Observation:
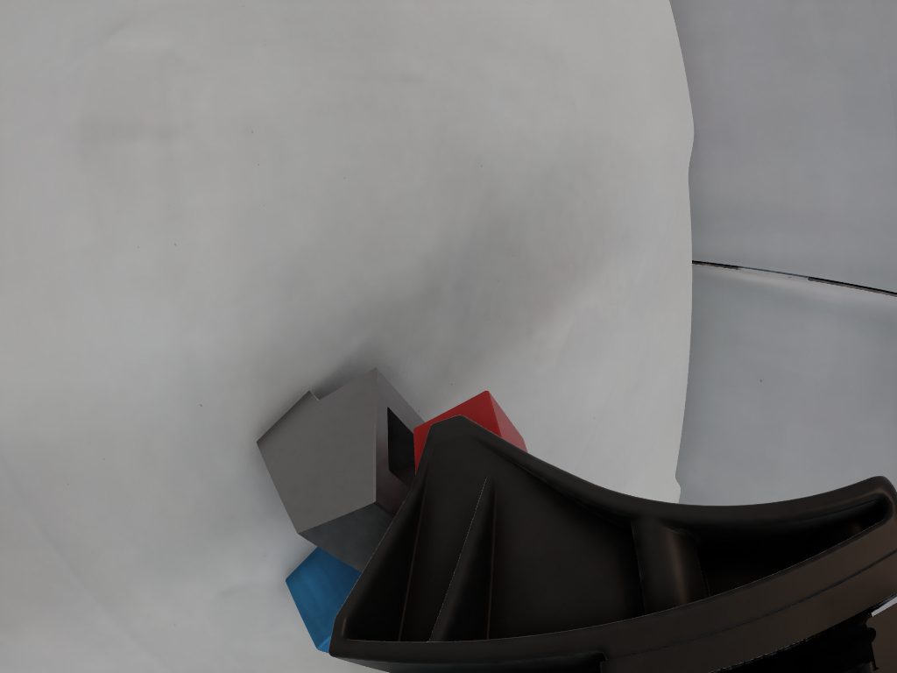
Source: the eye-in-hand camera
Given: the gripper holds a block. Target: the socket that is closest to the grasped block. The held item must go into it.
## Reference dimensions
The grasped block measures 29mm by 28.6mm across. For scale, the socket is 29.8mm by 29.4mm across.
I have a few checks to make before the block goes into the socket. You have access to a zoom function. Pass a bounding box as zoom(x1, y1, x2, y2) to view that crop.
zoom(300, 360, 600, 660)
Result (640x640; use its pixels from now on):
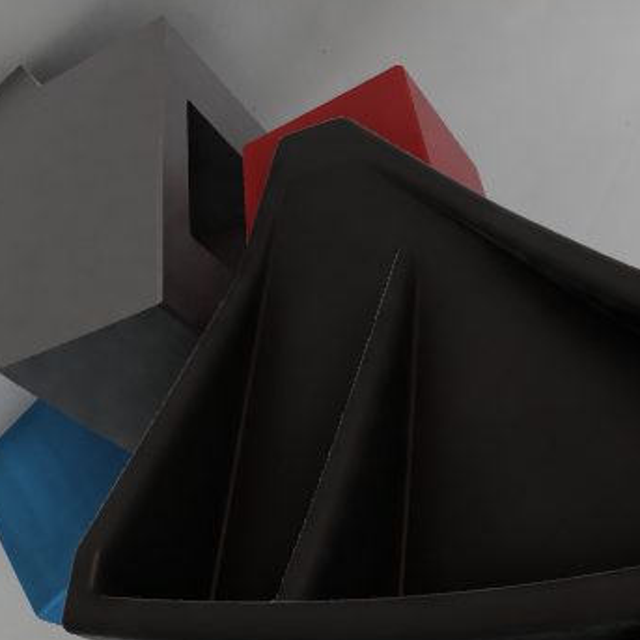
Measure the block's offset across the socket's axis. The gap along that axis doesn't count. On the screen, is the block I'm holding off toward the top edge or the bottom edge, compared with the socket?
bottom
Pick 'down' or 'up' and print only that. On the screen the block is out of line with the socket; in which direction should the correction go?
up
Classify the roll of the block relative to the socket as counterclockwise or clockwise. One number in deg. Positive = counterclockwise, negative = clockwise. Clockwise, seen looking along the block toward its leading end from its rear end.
-2
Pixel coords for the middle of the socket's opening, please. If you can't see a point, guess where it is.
[241, 214]
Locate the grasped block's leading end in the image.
[294, 257]
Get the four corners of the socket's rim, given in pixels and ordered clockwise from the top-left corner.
[186, 98], [281, 197], [298, 329], [189, 236]
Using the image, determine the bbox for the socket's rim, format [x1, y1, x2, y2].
[186, 98, 298, 329]
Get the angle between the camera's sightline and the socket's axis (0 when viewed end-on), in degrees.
68
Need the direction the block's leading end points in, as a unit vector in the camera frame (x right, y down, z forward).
[-0.85, 0.50, 0.19]
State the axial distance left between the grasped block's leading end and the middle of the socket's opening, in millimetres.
4.4
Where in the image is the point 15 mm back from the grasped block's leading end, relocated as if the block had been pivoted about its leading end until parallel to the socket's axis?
[376, 219]
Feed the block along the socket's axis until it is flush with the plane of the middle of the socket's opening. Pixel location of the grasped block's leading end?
[271, 268]
